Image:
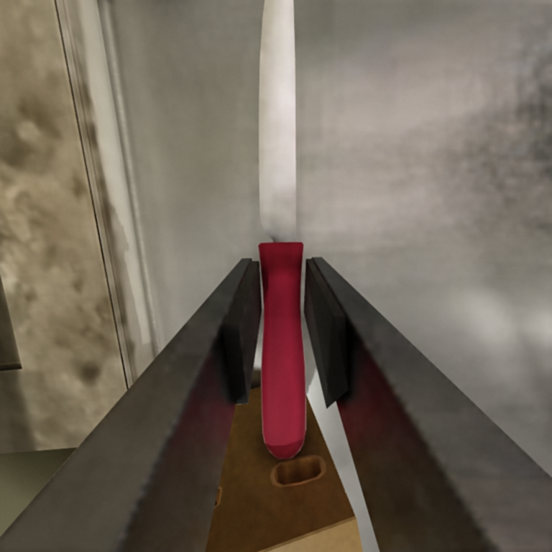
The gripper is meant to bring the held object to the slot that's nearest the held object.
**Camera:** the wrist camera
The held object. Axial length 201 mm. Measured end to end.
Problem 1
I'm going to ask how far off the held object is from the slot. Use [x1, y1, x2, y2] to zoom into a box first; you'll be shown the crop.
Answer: [180, 270, 440, 530]
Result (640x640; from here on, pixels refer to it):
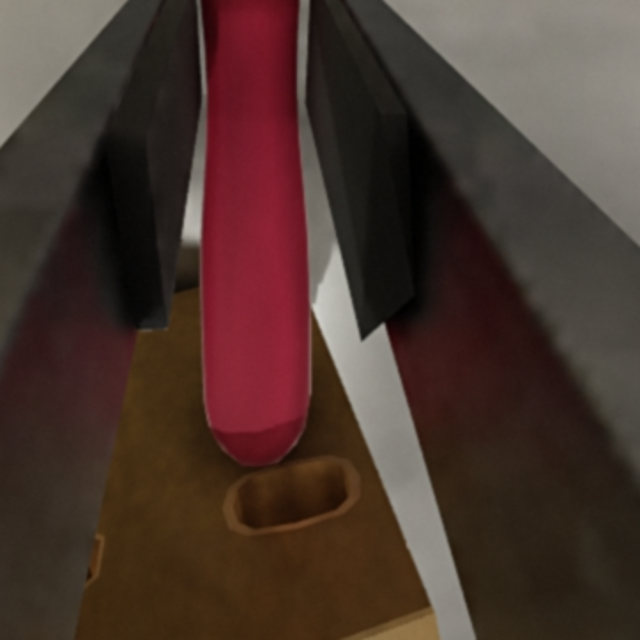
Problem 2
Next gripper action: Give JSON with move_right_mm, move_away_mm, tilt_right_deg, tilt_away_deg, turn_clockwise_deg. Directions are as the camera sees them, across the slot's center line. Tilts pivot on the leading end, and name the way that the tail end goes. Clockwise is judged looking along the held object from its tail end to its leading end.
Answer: {"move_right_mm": 4.6, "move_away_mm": -5.0, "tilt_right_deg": -10, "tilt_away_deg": 6, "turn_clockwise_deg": 0}
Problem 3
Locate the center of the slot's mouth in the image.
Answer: (291, 493)
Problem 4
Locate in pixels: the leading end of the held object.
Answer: (258, 454)
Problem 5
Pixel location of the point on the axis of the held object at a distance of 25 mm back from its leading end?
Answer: (257, 341)
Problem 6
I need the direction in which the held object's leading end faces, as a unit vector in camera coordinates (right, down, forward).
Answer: [0.02, 0.99, 0.15]
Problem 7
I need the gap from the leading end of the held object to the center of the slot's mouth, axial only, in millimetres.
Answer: 4.0
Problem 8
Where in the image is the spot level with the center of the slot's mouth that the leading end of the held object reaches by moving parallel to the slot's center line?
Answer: (262, 473)
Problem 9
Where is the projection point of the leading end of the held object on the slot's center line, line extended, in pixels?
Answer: (287, 473)
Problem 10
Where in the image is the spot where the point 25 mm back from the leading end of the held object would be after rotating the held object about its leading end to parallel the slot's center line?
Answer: (232, 334)
